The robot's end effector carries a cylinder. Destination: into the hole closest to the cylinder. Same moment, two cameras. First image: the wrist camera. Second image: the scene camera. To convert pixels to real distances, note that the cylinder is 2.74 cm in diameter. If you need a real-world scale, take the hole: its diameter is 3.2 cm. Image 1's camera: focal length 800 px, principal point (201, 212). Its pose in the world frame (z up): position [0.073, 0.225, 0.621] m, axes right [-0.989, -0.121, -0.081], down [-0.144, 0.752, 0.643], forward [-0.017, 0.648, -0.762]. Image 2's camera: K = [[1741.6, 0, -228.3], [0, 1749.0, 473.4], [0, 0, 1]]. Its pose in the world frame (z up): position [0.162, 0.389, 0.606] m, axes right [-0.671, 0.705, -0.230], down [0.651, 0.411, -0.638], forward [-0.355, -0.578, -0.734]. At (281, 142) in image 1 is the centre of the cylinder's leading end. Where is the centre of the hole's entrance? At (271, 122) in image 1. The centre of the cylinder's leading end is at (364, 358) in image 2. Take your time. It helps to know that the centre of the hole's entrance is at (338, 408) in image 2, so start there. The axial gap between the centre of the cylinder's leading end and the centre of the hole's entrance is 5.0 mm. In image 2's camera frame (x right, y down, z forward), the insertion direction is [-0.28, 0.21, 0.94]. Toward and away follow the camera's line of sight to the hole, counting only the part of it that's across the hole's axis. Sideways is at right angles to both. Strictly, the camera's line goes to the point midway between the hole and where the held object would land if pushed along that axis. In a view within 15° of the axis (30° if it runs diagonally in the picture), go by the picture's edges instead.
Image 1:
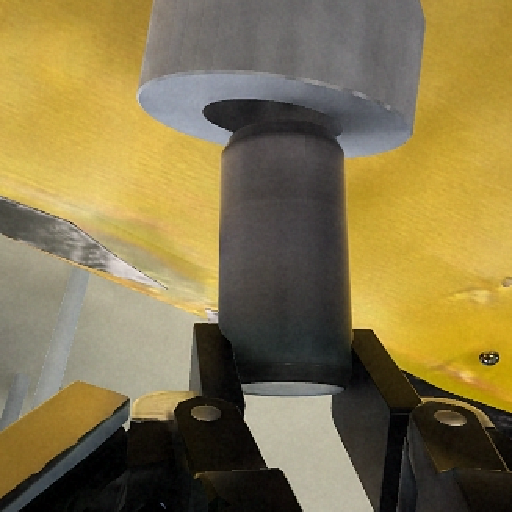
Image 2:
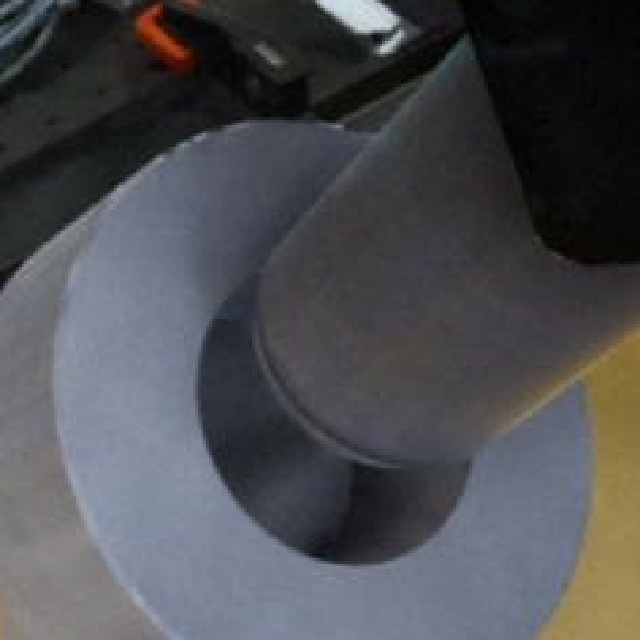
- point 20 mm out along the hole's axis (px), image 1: (259, 208)
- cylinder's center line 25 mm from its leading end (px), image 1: (283, 250)
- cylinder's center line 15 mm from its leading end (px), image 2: (451, 279)
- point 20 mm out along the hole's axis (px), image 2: (468, 354)
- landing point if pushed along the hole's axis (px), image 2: (335, 372)
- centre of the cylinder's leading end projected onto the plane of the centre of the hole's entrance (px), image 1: (284, 120)
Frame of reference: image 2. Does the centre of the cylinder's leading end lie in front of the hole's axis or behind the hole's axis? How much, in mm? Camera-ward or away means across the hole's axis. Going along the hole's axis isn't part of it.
1.4 mm behind
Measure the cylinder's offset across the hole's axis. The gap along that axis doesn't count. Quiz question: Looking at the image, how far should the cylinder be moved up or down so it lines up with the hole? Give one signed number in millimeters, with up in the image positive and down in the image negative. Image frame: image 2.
-3.4 mm
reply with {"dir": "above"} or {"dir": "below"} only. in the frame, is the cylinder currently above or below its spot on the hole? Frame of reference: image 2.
{"dir": "above"}
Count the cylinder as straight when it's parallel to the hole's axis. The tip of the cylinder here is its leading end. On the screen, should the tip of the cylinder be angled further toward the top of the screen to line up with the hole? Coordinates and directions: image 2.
Yes
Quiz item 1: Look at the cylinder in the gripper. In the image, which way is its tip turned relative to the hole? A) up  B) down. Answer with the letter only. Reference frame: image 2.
B
